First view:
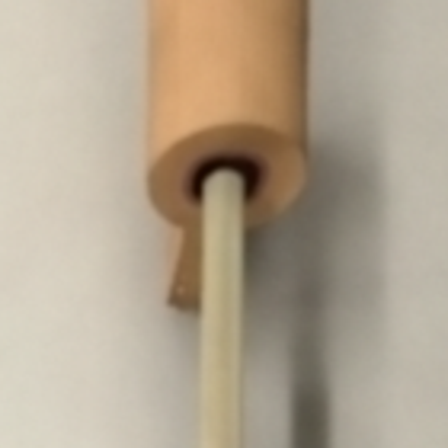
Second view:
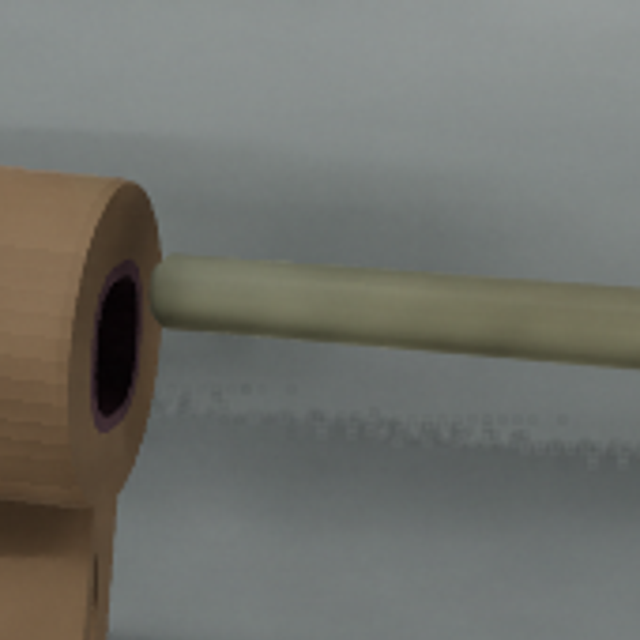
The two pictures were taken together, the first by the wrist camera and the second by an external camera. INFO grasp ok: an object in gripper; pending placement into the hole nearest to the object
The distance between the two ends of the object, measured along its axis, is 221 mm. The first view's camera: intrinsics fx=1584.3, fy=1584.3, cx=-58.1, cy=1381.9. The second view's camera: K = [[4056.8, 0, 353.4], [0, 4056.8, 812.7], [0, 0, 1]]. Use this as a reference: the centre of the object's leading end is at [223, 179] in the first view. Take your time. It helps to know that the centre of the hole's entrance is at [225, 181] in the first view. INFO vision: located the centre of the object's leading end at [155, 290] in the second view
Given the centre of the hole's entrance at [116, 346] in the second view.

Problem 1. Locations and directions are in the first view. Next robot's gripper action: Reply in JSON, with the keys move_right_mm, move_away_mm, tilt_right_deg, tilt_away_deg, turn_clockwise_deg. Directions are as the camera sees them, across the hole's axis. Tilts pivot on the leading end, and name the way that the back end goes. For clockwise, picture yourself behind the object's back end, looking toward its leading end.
{"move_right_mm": 0.2, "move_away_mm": 3.4, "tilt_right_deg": 0, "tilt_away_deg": 2, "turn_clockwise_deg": 0}
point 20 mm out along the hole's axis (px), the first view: [223, 371]
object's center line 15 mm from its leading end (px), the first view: [222, 322]
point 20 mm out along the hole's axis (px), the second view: [494, 389]
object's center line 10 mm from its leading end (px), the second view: [345, 305]
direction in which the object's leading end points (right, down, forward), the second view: [-0.97, -0.10, 0.21]
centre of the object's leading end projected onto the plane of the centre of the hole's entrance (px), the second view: [114, 285]
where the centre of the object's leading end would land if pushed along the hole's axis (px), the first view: [224, 158]
